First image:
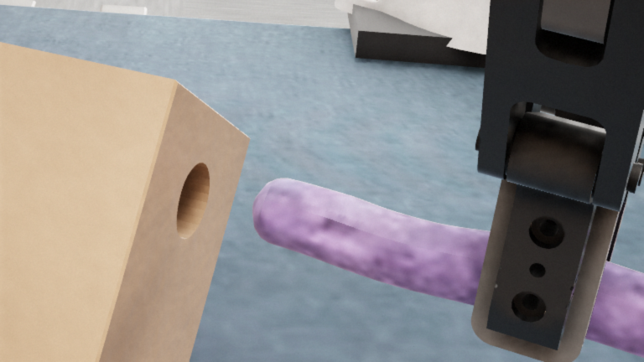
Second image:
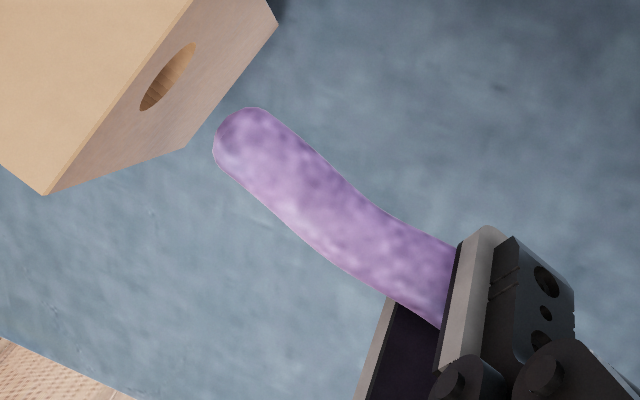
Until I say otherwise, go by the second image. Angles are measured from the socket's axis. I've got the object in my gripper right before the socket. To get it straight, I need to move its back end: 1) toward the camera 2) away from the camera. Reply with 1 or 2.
1
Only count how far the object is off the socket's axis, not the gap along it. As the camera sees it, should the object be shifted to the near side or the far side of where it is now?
the far side
